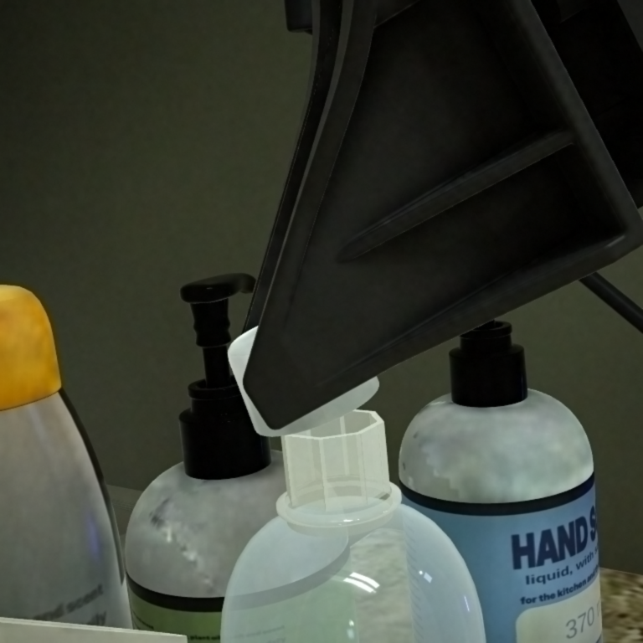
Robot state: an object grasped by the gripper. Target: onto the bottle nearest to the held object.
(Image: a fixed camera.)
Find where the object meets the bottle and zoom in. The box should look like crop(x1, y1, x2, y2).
crop(240, 300, 450, 510)
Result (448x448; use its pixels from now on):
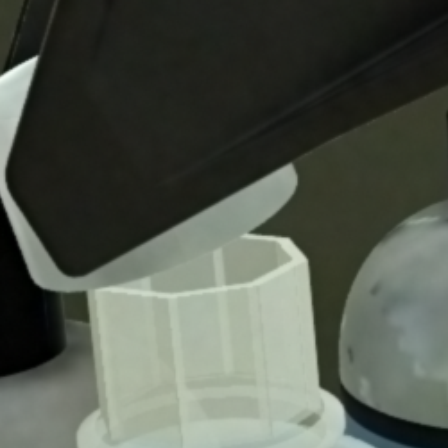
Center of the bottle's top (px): [194, 263]
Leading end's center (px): [164, 227]
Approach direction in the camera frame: [0.10, 0.98, 0.17]
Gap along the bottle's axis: 0.0043 m
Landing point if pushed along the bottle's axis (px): [169, 267]

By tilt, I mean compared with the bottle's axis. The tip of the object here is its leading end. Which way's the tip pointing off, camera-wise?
Away from the camera.

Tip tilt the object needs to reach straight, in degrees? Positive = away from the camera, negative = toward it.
-2°

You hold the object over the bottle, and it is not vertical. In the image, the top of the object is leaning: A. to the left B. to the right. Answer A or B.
A

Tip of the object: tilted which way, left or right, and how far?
15° to the right
